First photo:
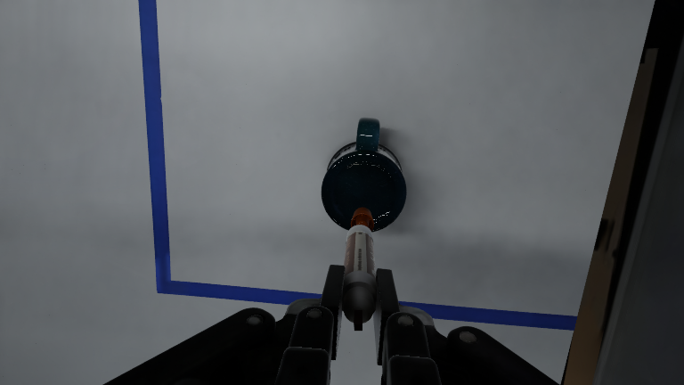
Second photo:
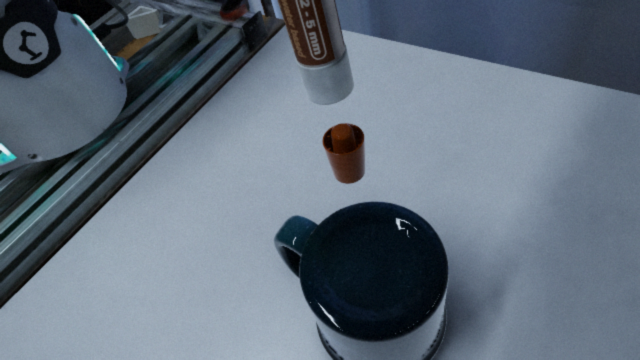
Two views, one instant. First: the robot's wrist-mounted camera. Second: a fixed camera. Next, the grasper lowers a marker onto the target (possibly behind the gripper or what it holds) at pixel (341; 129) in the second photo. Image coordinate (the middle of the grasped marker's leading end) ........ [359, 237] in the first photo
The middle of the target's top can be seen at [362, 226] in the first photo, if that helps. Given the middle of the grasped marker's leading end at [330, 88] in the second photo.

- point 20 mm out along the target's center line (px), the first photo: [362, 236]
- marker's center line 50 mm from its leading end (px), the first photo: [359, 263]
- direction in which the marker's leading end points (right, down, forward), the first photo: [0.06, -0.16, 0.99]
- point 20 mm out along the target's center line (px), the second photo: [334, 93]
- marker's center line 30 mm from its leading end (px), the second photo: [310, 15]
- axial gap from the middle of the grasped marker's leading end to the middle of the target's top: 23 mm
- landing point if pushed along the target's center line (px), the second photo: [338, 132]
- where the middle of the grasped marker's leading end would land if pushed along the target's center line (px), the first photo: [360, 226]
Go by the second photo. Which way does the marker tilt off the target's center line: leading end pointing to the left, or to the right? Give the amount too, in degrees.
right, 3.2°
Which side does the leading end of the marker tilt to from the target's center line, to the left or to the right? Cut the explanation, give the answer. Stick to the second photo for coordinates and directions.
right
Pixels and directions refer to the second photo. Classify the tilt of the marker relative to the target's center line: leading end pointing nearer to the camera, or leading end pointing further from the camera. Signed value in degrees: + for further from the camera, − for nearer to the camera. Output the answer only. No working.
-2.6
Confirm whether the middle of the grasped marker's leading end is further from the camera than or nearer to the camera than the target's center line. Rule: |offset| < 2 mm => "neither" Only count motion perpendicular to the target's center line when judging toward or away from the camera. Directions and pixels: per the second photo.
neither
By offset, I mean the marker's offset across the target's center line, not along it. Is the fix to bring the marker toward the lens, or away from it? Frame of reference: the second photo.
Away from the lens, 1 mm.
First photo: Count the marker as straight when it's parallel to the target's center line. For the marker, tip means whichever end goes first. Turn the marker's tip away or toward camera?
toward
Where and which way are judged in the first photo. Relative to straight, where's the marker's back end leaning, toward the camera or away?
It's leaning toward the camera.
